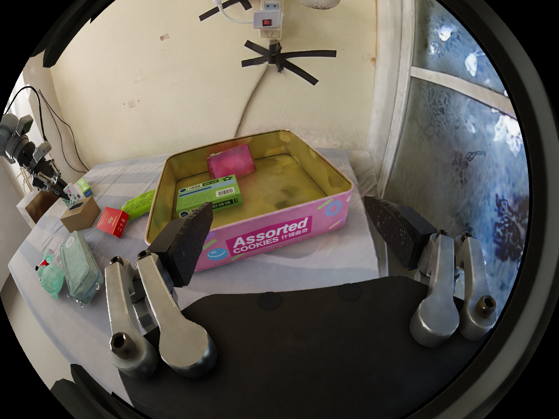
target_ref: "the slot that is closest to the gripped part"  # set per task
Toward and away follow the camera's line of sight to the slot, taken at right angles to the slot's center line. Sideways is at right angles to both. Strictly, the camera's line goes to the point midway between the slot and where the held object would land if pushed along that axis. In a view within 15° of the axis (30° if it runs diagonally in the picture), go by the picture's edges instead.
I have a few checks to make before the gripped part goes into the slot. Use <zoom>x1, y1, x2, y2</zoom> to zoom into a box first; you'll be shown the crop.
<zoom>20, 150, 120, 250</zoom>
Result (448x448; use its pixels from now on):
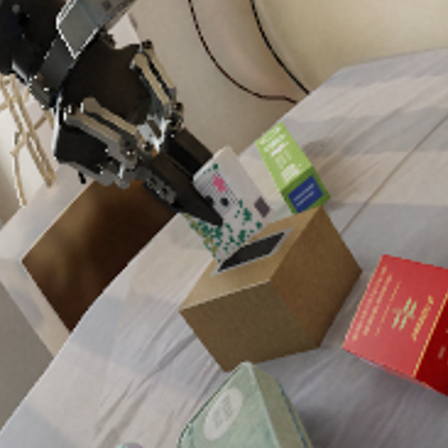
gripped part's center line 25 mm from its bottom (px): [222, 206]

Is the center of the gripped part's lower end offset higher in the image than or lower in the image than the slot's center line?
higher
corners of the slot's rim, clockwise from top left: [232, 250], [286, 230], [270, 253], [216, 272]
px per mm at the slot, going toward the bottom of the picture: 1.6

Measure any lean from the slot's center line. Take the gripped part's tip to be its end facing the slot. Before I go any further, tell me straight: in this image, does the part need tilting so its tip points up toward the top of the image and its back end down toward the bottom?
No

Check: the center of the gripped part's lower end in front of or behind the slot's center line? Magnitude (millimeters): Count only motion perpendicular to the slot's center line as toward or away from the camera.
Can't tell exactly from this view: probably between 19.0 mm in front and 2.0 mm behind. A closer look or another angle would help.

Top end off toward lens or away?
away
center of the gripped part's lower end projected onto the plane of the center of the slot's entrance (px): [254, 250]
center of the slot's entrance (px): [250, 251]
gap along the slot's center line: 8.1 mm
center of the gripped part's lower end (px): [247, 239]
